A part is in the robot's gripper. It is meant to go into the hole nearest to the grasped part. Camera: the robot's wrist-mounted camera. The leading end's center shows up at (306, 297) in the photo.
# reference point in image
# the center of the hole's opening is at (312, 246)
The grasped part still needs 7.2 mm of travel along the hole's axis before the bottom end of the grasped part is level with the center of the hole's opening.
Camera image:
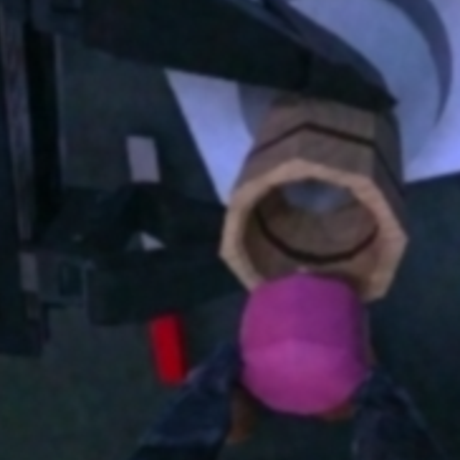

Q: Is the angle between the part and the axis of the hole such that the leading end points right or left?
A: left

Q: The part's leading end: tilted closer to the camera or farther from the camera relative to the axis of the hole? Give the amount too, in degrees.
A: 15 degrees closer

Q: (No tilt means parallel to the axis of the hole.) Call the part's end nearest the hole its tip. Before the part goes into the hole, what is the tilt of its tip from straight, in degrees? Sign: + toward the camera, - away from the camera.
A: +15°

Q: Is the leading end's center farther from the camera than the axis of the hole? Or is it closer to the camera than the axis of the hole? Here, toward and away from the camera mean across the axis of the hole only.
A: farther

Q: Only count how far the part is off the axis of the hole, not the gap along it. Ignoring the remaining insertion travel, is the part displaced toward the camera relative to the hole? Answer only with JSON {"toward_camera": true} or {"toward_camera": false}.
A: {"toward_camera": false}

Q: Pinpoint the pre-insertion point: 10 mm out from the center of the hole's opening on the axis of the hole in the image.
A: (308, 271)

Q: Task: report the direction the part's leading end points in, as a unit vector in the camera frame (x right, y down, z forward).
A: [0.01, -0.78, 0.63]

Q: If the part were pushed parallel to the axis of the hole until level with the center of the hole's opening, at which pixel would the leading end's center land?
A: (310, 279)

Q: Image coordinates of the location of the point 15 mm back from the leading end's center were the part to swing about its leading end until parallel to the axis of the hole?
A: (299, 340)
